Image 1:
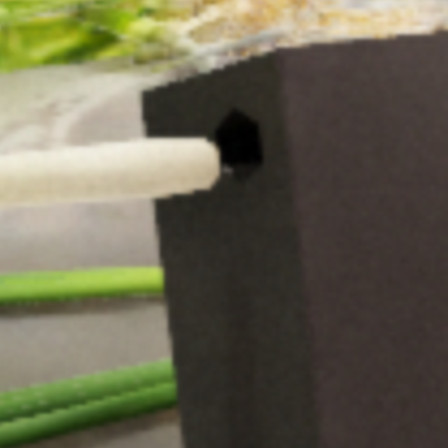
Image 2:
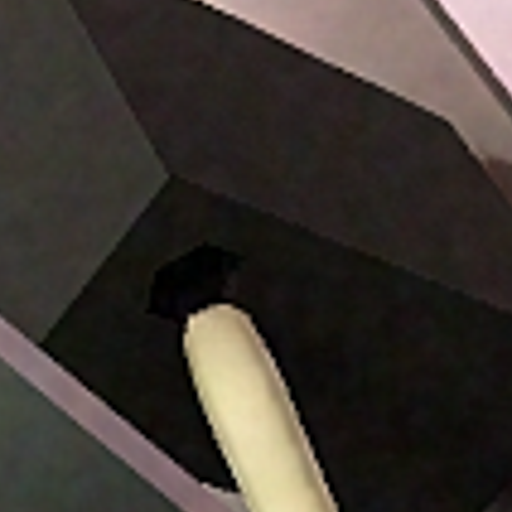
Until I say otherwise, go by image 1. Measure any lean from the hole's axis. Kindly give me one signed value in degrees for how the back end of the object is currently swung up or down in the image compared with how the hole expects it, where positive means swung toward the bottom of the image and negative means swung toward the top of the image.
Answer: -2°

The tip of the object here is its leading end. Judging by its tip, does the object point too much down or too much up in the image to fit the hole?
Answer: down

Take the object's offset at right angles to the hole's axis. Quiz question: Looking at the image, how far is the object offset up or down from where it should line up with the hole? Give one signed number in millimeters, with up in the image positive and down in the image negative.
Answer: -2 mm

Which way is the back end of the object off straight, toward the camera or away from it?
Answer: Away from the camera, by 3°.

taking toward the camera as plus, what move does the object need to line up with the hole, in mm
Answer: +1 mm

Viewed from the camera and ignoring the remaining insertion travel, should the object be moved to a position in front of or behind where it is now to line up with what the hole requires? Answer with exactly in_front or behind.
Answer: in_front

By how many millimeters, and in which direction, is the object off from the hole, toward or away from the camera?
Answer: 1 mm away from the camera
